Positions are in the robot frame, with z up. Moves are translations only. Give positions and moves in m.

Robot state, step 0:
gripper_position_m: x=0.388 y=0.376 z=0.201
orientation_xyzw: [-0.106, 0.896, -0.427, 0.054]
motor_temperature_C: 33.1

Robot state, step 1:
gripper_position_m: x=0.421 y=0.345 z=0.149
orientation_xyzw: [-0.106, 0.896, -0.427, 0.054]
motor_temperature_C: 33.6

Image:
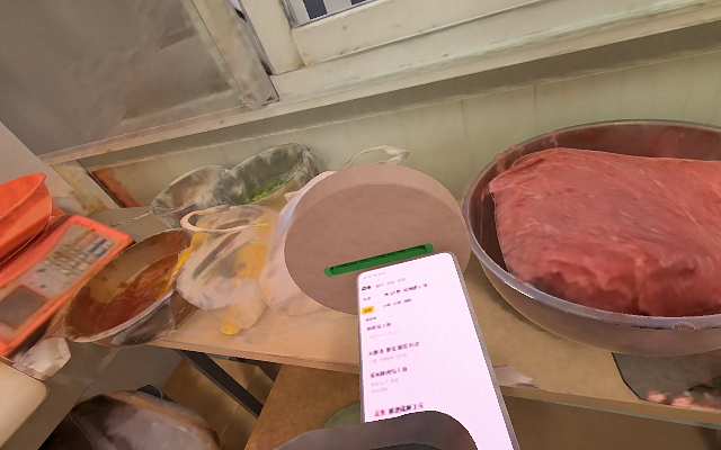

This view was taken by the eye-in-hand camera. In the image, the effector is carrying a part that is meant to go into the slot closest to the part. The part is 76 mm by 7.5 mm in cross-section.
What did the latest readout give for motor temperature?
33.6 C
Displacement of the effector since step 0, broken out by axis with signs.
x=0.033 y=-0.031 z=-0.052
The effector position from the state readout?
x=0.421 y=0.345 z=0.149
